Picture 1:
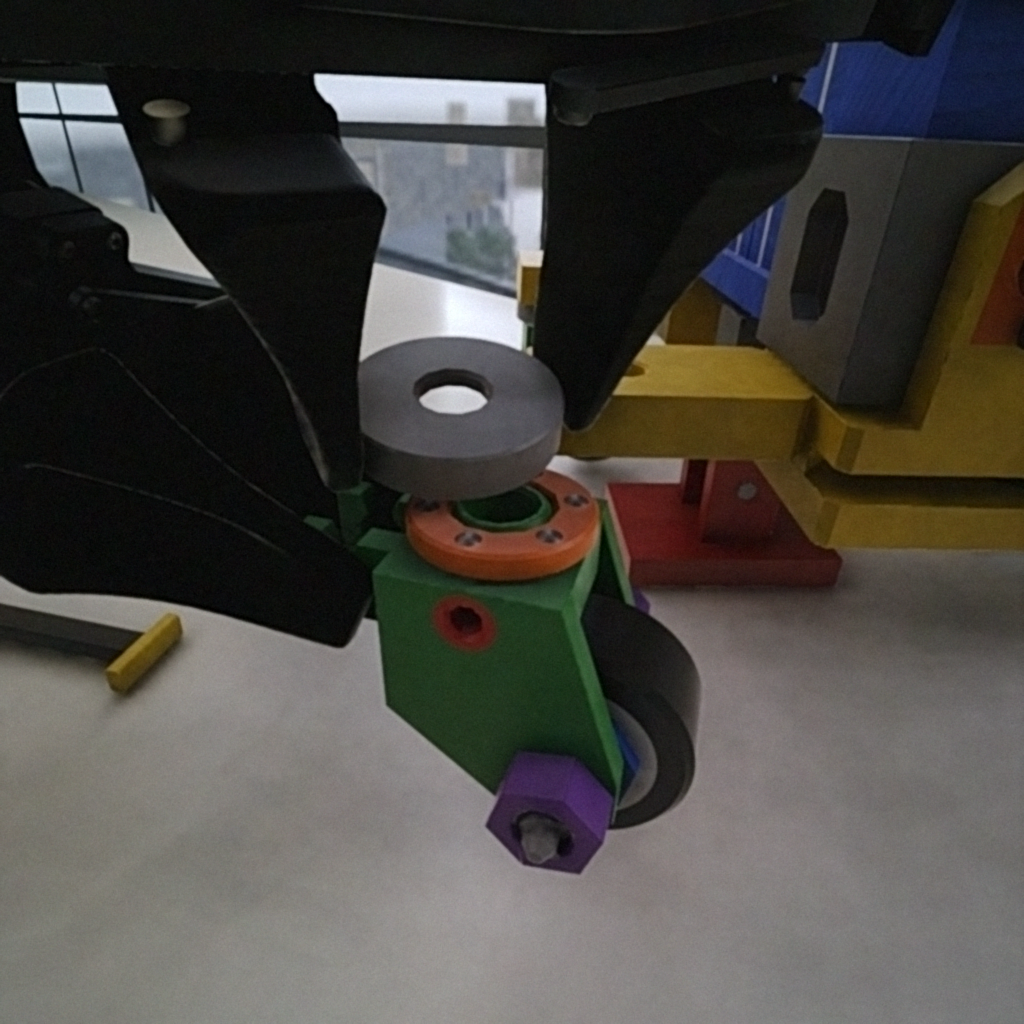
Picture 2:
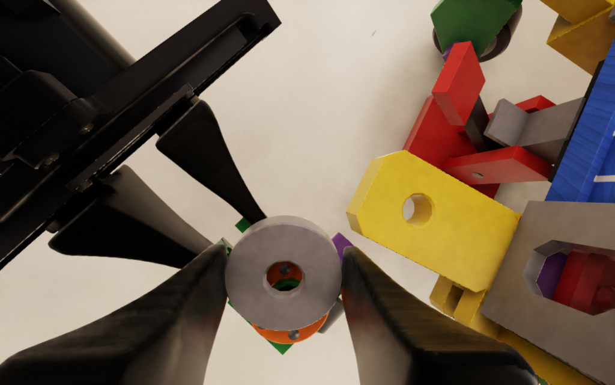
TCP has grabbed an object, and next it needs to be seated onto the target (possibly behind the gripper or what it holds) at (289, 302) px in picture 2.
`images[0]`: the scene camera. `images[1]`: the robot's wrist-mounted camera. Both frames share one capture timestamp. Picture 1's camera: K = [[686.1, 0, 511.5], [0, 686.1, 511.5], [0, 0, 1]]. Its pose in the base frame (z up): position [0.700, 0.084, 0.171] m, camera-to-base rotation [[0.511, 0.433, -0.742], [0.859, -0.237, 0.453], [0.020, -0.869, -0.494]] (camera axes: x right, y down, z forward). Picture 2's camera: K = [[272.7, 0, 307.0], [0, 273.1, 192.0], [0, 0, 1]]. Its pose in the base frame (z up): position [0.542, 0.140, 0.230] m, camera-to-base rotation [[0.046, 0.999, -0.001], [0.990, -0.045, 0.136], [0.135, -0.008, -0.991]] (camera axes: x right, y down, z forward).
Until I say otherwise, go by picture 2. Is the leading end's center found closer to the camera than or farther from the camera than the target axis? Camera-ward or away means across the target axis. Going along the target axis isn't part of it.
Closer
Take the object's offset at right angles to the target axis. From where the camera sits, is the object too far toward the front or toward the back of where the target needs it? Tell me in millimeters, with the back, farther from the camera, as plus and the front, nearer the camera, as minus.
-18.8 mm
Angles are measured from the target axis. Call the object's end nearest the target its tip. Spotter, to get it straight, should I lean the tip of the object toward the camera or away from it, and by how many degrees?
Away from the camera, 12°
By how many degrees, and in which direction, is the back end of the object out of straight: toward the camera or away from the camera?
12°, away from the camera
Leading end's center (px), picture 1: [453, 430]
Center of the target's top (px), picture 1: [502, 499]
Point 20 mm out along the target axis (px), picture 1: [504, 407]
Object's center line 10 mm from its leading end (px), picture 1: [453, 391]
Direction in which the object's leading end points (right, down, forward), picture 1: [-0.06, 0.73, 0.68]
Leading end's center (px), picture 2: [284, 267]
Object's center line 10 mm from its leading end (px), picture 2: [284, 279]
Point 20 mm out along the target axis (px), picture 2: [293, 322]
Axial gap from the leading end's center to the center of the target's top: 8.7 mm
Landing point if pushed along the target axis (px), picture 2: [283, 262]
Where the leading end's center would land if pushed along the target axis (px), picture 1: [454, 466]
